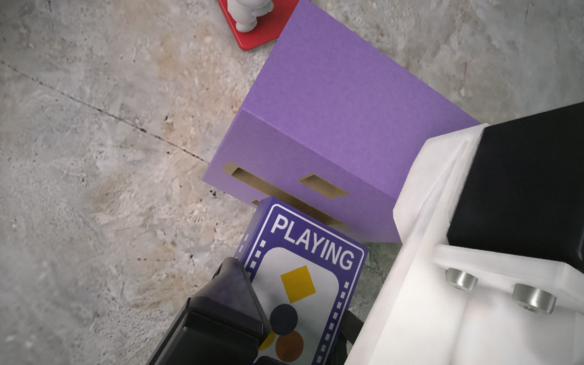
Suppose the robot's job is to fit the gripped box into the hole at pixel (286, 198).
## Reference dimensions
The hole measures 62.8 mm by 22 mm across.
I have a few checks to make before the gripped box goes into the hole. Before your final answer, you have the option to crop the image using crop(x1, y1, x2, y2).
crop(170, 95, 440, 365)
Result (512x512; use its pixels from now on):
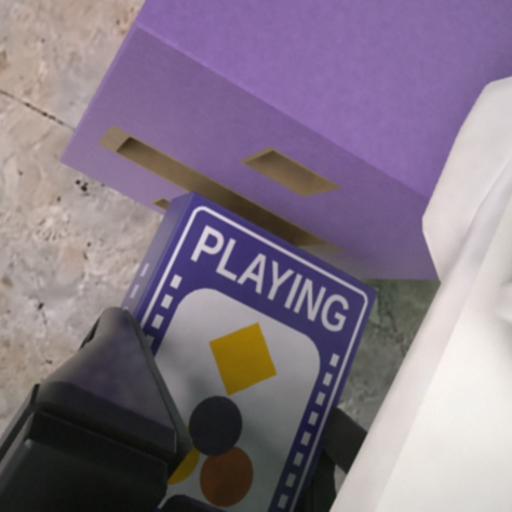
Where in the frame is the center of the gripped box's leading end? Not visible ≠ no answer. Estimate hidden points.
(275, 243)
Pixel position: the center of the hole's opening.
(220, 196)
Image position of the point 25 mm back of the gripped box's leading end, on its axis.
(239, 327)
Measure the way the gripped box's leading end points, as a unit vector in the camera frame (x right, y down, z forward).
[0.40, -0.87, 0.30]
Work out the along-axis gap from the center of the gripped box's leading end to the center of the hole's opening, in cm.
0.61
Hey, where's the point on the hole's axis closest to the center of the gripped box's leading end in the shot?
(211, 215)
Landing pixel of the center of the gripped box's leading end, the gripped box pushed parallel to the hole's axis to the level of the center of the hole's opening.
(283, 224)
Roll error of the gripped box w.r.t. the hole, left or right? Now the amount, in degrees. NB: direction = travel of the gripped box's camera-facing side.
1° right
